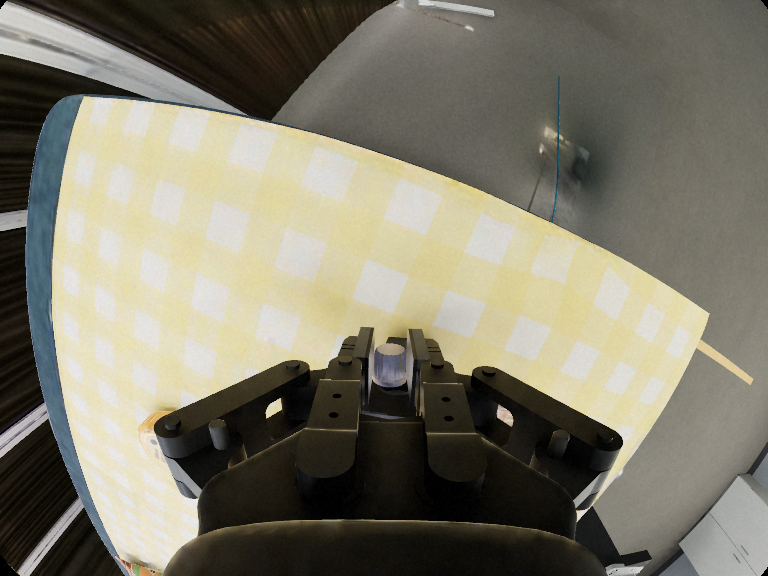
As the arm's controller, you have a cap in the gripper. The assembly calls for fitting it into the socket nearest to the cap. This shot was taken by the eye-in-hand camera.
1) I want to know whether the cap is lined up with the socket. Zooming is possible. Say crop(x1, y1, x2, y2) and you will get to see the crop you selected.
crop(340, 310, 440, 410)
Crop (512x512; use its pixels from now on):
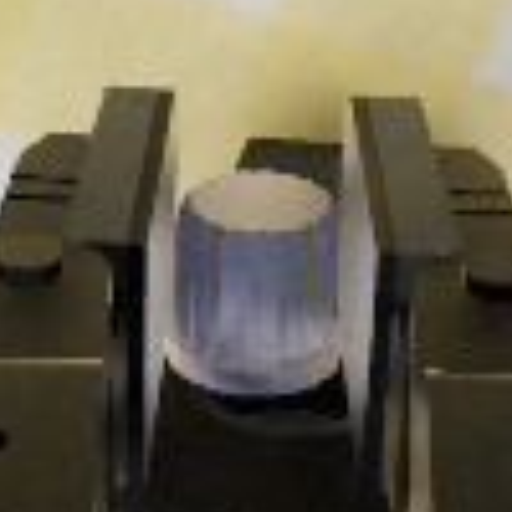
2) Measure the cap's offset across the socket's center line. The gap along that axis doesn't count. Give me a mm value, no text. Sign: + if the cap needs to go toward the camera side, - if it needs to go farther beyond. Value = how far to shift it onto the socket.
1.8
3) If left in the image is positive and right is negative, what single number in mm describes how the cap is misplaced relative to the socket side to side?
+3.9 mm
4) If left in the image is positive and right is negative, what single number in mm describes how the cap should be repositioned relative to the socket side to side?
-3.9 mm
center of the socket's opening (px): [293, 375]
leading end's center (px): [253, 350]
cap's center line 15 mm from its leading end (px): [259, 212]
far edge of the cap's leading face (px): [255, 308]
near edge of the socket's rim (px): [293, 425]
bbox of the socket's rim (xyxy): [201, 330, 386, 425]
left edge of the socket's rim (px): [200, 373]
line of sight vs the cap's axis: 60°
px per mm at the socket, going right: 10.3
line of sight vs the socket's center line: 59°
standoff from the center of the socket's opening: 1.7 mm
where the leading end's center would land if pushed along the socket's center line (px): [253, 365]
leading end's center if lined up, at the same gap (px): [294, 360]
